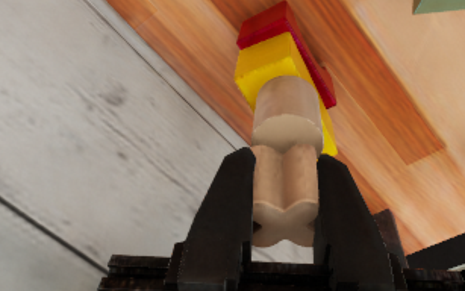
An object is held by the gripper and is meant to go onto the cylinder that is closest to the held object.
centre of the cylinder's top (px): (287, 144)
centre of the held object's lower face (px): (283, 168)
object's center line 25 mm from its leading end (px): (283, 226)
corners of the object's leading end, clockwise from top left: (247, 145), (315, 142), (316, 188), (254, 190)
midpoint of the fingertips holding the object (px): (283, 173)
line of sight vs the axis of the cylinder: 41 degrees
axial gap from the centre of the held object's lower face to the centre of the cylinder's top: 2 mm
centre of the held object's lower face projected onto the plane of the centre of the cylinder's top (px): (283, 165)

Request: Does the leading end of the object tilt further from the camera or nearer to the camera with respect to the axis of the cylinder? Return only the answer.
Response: nearer

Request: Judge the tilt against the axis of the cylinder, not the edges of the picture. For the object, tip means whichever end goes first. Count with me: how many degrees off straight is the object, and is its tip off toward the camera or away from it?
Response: 5 degrees, toward the camera.

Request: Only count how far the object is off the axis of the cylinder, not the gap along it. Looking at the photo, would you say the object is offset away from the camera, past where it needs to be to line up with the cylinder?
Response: Yes

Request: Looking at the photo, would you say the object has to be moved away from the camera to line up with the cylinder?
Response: No

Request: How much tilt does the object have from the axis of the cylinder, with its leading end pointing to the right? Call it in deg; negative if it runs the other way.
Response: -1

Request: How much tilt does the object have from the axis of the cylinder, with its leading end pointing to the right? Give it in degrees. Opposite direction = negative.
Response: -1

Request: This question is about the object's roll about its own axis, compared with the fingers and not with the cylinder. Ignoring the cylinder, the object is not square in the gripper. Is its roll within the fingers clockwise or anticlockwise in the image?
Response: Anticlockwise

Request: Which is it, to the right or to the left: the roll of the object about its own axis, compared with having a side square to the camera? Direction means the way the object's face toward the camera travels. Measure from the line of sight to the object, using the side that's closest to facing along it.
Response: left
